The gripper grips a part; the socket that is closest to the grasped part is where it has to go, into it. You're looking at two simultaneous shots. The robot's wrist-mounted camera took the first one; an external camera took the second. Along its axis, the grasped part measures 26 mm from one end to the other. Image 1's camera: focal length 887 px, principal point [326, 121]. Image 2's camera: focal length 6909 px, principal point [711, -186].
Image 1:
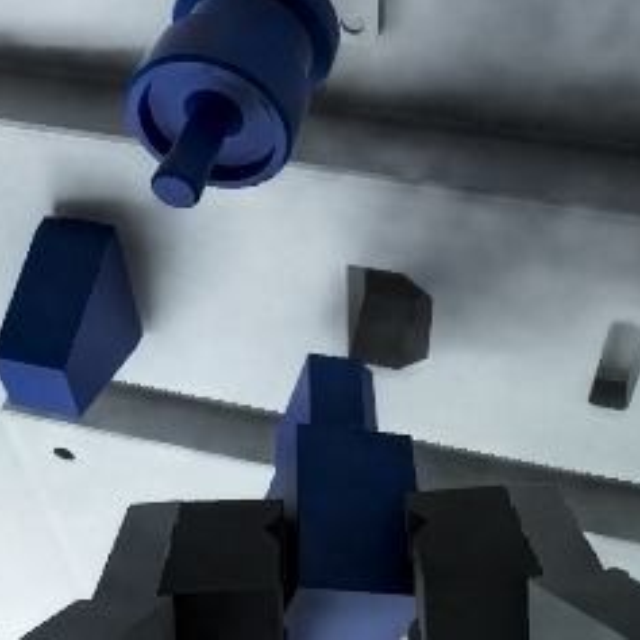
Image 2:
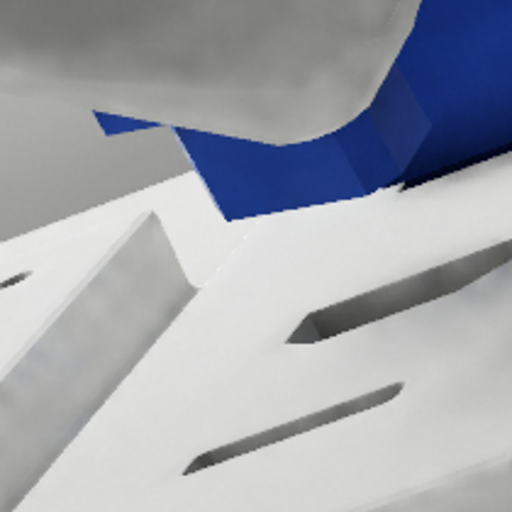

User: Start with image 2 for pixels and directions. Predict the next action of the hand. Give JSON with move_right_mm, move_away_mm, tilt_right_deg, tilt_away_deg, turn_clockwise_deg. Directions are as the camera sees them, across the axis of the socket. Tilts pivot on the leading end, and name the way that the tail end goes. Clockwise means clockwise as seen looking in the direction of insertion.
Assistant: {"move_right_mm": 2.4, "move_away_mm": -6.8, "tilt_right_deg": 4, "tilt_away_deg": 15, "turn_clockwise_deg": 0}

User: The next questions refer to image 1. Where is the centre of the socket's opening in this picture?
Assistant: [385, 321]

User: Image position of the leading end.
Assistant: [324, 399]

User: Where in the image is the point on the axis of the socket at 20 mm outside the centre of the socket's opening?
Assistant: [351, 476]

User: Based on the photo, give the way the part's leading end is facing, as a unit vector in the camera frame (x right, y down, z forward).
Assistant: [-0.04, -0.63, 0.78]

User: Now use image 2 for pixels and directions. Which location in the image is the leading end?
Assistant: [318, 175]

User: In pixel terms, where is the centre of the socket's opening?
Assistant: [406, 290]

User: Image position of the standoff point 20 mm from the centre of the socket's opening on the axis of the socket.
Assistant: [293, 41]

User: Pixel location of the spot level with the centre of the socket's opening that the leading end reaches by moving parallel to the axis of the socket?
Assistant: [369, 286]

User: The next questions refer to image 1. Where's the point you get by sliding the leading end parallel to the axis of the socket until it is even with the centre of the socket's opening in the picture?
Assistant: [341, 336]
